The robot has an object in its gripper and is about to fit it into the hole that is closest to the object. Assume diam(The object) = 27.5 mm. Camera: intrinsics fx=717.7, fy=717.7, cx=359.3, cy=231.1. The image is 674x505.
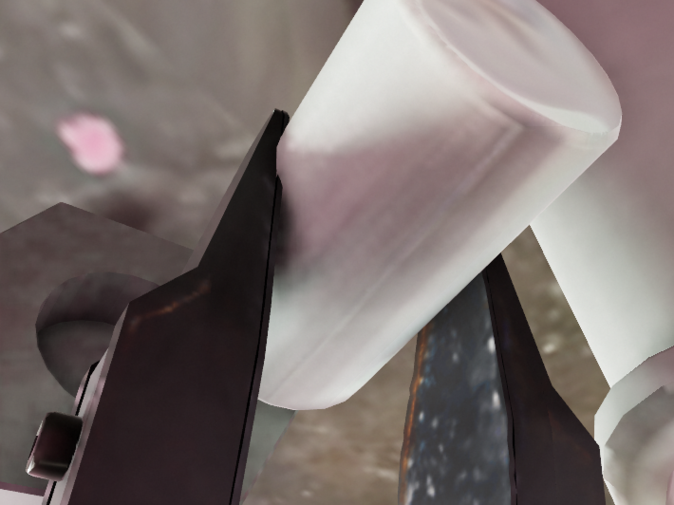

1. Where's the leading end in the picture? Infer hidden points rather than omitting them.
(282, 324)
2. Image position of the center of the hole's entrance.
(134, 343)
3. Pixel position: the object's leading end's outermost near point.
(240, 395)
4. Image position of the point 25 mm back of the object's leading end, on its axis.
(373, 211)
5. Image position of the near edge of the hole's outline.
(82, 404)
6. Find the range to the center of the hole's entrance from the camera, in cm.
11.4 cm
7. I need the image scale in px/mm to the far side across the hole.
5.0
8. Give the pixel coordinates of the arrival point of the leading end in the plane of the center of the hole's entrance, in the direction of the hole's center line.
(222, 400)
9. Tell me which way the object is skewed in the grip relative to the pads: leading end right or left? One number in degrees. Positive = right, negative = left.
-0.6
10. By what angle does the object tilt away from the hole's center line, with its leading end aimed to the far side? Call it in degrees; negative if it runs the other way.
10.0
